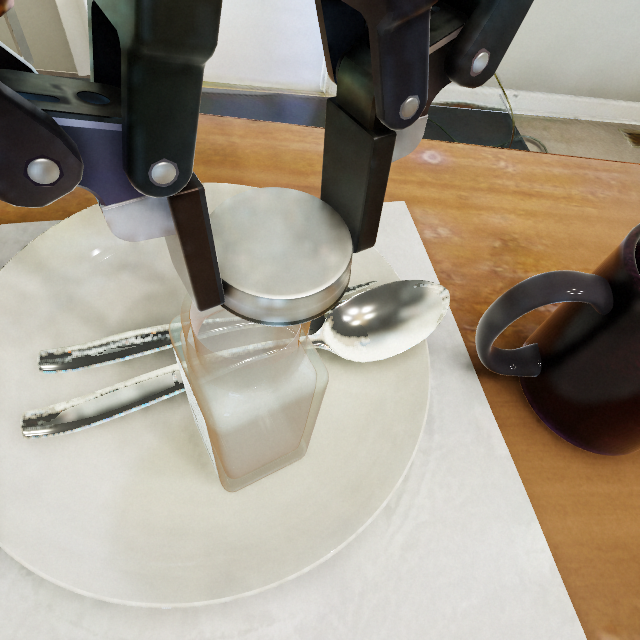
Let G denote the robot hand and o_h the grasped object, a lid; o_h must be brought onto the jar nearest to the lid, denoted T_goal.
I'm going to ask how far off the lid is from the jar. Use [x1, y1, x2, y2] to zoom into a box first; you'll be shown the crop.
[110, 130, 390, 410]
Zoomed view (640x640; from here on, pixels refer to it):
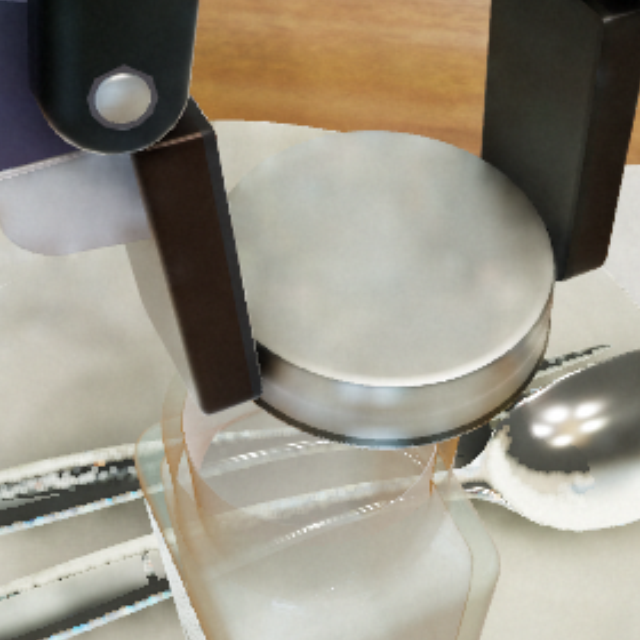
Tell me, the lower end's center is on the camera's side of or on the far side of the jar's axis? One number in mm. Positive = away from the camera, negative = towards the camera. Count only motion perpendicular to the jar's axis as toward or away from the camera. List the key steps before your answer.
Lower end at (381, 307), jar at (313, 413)
Gap along the axis ≈ 6.3 mm
Pushed straight on, it lands at (380, 338)
Its miss has a component of 77.1 px away from the camera
Scale that way ≈ 6.2 px/mm
Offset = 77.1 / 6.2 = 12.4 mm
=> 12.4
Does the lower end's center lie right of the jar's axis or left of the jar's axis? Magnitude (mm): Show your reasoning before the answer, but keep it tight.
Lower end at (381, 307), jar at (313, 413)
Gap along the axis ≈ 6.3 mm
Pushed straight on, it lands at (380, 338)
Its miss has a component of 65.0 px right
Scale that way ≈ 7.74 px/mm
Offset = 65.0 / 7.74 = 8.4 mm
=> Right, 8.4 mm
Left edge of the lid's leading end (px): (207, 301)
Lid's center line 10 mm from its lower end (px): (385, 254)
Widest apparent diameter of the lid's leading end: 342 px
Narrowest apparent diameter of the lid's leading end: 263 px
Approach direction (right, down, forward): [-0.12, 0.54, 0.83]
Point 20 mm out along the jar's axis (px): (310, 312)
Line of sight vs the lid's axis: 40 degrees
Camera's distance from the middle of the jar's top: 13.4 cm
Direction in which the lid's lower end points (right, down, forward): [-0.12, 0.54, 0.83]
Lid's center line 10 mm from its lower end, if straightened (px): (385, 254)
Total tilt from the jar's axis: 0 degrees
